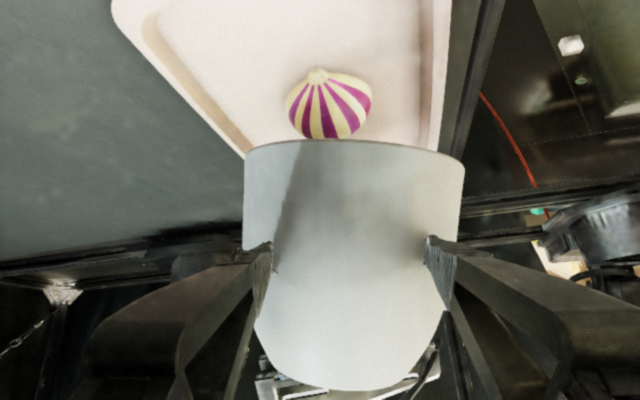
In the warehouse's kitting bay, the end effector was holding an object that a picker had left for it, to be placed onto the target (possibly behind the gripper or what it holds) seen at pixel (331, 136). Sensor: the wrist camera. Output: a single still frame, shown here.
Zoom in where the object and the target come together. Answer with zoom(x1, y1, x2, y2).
zoom(130, 0, 480, 350)
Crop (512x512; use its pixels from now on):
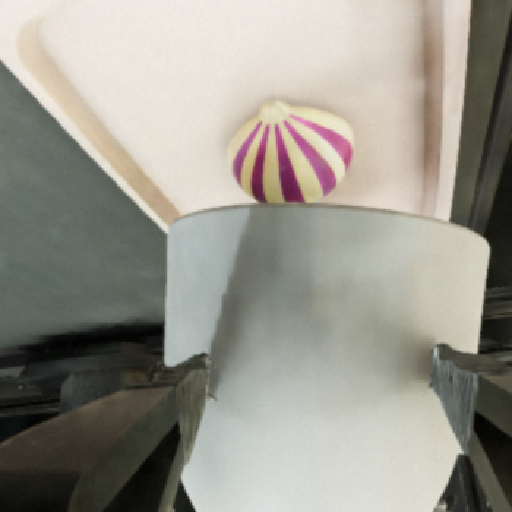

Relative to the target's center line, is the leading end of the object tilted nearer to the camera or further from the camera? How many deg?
15.6° nearer

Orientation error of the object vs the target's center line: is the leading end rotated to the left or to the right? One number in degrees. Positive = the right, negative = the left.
9.5
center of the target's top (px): [294, 199]
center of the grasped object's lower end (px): [324, 244]
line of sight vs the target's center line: 56.8°
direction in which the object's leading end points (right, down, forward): [0.08, -0.99, 0.12]
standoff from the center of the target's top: 23.1 mm
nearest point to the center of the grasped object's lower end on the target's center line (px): [298, 247]
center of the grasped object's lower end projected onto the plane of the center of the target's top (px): [318, 197]
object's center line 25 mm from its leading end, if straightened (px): [330, 301]
